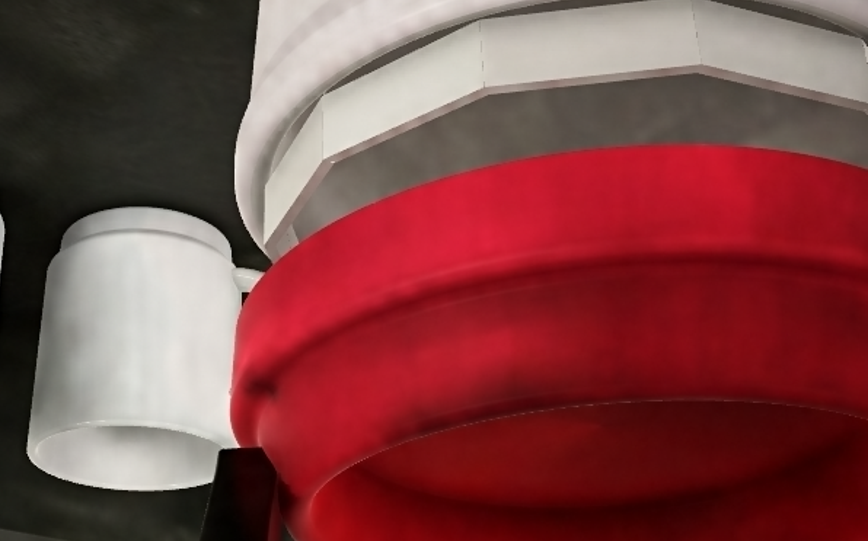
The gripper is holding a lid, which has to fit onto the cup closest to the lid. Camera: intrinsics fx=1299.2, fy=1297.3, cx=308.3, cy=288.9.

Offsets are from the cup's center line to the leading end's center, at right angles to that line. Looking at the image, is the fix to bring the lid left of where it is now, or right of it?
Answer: The fix is to bring it right.
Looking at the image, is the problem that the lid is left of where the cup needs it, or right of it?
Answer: It's left of it.
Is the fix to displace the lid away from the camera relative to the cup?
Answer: No
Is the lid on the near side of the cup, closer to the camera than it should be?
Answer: No
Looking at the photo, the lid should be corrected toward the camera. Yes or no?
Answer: Yes
